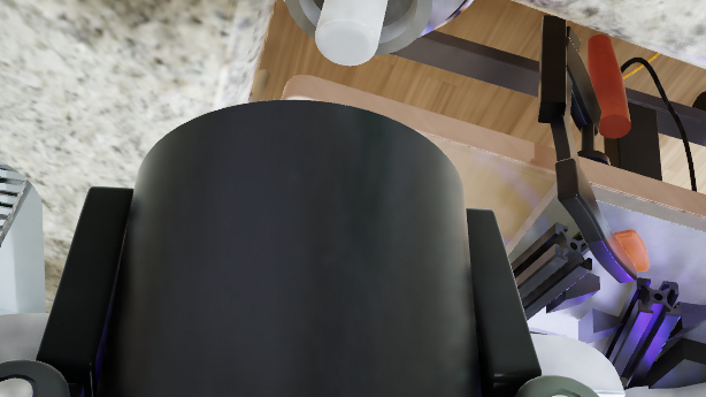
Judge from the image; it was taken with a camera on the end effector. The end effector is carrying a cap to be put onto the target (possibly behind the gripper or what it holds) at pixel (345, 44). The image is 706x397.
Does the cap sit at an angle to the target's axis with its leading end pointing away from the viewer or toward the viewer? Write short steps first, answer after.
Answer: If it were straight, the cap would be seen about 53° from end-on
It's seen about 56° from end-on
Its back end leans 56 - 53 = 3° away from the viewer, so its leading end points toward the viewer
Answer: Toward

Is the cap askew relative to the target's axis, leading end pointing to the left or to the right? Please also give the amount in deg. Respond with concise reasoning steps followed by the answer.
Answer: Leading end at [301, 206]
30 mm back along its center line: [292, 386]
If it were straight, that would be at [257, 377]
The difference has a component of 36.8 px to the right
At about 7.32 px/mm, that's 36.8 / 7.32 = 5.0 mm
Its back end leans asin(5.0 / 30) = 10° that way, so its leading end points to the left
Answer: Left, 10°

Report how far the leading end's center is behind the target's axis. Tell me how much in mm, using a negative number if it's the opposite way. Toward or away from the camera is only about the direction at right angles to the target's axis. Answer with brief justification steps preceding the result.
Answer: Leading end at [301, 206], target at [345, 44]
Gap along the axis ≈ 38.9 mm
Pushed straight on, it lands at [343, 45]
Its miss has a component of 0.6 px away from the viewer
Scale that way ≈ 4.02 px/mm
Offset = 0.6 / 4.02 = 0.1 mm
Answer: 0.1

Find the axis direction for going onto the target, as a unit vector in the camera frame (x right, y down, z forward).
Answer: [0.15, -0.76, 0.63]

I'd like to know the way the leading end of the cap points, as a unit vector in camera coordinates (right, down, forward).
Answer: [0.00, -0.81, 0.58]
